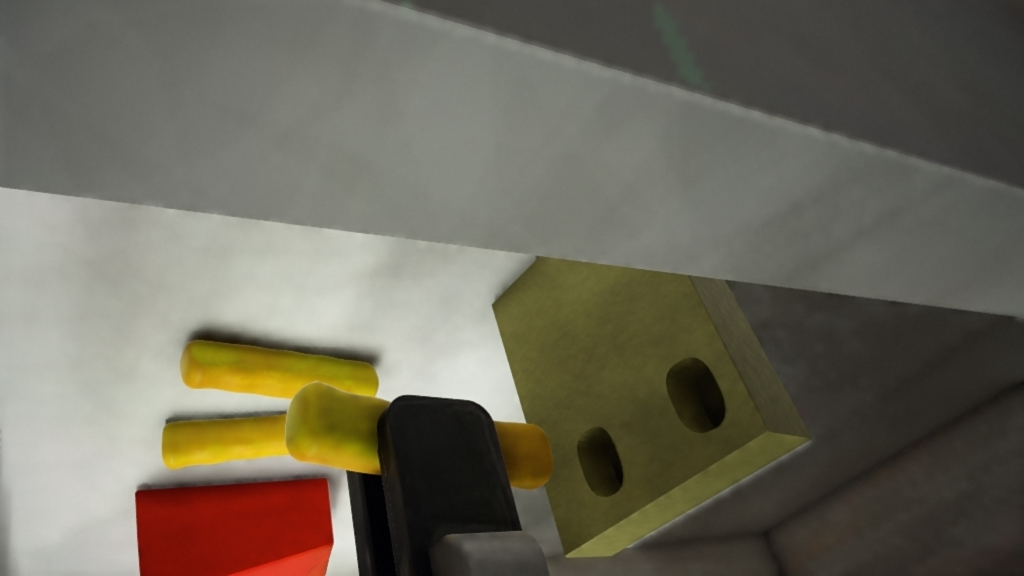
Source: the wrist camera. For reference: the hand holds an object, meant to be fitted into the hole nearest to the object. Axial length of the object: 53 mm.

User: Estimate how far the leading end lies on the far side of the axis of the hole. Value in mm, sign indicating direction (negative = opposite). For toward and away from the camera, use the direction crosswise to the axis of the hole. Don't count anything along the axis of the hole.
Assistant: -2.7

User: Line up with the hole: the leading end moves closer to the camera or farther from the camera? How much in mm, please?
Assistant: Farther, 2.7 mm

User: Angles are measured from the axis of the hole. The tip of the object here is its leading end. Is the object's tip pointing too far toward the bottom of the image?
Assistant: Yes

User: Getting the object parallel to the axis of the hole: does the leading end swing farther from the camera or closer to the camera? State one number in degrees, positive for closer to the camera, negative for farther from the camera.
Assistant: -6
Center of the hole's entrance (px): (599, 461)
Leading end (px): (543, 457)
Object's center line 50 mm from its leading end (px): (312, 419)
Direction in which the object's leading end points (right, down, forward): [0.82, 0.25, 0.51]
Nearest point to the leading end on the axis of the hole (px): (534, 455)
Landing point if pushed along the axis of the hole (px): (608, 463)
